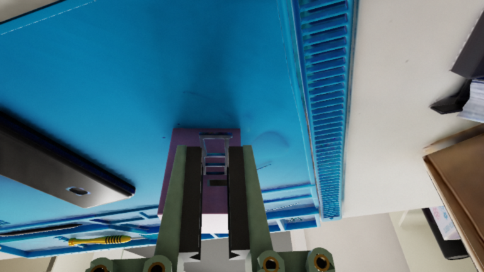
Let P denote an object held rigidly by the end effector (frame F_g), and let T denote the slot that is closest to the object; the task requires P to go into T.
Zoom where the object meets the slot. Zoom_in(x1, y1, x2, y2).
zoom_in(160, 110, 270, 220)
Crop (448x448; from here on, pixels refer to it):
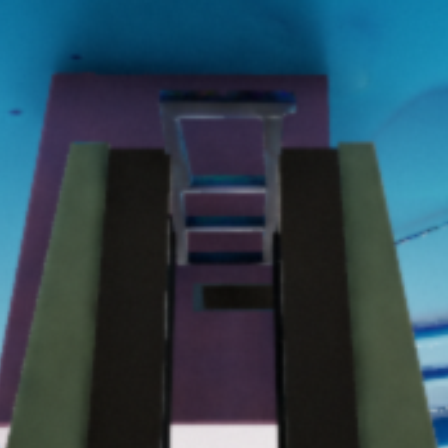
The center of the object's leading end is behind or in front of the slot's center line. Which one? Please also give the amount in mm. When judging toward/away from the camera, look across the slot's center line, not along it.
in front, 5 mm
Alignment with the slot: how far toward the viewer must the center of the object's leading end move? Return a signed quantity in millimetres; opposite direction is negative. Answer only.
-5
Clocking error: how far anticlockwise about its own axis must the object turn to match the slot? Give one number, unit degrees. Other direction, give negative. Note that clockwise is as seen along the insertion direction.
-1.1
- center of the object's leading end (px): (226, 260)
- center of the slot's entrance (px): (253, 296)
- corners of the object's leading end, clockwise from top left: (178, 256), (274, 255), (274, 264), (177, 265)
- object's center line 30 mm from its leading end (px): (219, 135)
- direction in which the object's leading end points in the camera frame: [-0.05, 0.62, 0.78]
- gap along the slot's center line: 22 mm
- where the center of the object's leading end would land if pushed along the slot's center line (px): (232, 327)
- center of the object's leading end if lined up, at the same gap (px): (249, 228)
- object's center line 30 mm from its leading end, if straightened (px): (215, 137)
